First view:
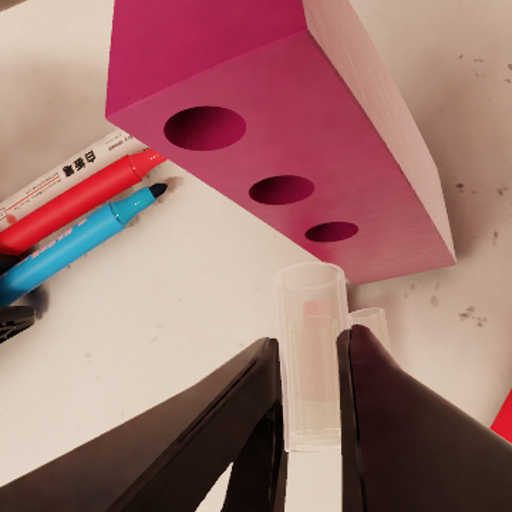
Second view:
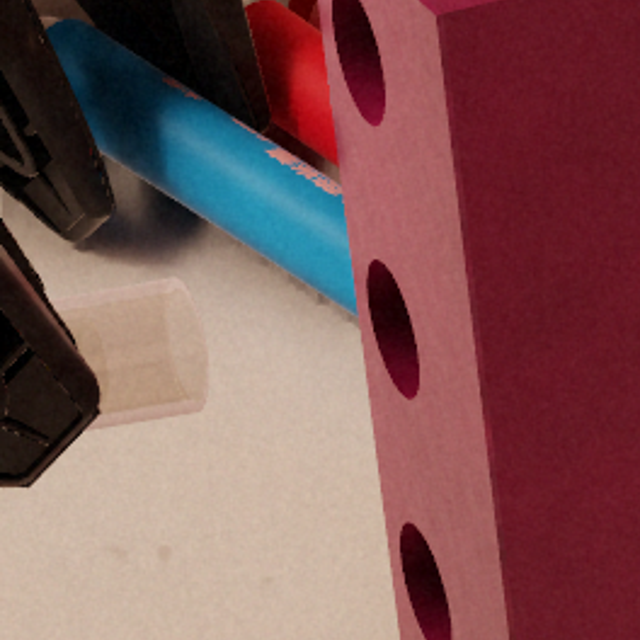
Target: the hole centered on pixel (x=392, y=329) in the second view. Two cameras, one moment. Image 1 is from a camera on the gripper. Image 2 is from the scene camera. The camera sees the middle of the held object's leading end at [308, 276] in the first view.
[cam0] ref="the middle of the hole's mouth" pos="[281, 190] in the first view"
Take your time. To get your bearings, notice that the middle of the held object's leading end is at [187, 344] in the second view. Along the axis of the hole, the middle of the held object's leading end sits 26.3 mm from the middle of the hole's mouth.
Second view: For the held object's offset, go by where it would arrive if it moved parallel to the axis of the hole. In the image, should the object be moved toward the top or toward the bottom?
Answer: Bottom

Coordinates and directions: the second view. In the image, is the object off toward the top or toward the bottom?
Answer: Top

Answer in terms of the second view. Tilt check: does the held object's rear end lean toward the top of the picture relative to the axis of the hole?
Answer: yes

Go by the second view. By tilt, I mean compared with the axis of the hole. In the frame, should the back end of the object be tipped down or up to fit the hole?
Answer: down

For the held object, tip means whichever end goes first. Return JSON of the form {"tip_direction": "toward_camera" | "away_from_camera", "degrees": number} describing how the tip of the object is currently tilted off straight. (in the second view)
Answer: {"tip_direction": "away_from_camera", "degrees": 3}

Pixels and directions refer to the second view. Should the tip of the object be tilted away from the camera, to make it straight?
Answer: No

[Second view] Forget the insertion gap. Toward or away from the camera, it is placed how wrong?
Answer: Too much toward the camera

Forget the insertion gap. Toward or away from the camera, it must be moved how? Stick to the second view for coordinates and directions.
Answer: Away from the camera
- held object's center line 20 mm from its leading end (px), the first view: [315, 367]
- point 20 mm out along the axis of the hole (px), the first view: [289, 266]
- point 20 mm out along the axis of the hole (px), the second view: [227, 373]
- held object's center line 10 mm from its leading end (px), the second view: [99, 360]
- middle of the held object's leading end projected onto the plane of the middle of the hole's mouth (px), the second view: [409, 286]
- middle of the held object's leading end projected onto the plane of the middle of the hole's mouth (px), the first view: [296, 167]

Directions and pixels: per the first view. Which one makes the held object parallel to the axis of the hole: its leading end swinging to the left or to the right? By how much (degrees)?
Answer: left, 1°

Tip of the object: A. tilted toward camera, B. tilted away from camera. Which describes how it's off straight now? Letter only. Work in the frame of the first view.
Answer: B

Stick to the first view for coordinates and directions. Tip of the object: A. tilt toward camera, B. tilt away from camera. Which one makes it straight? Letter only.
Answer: A
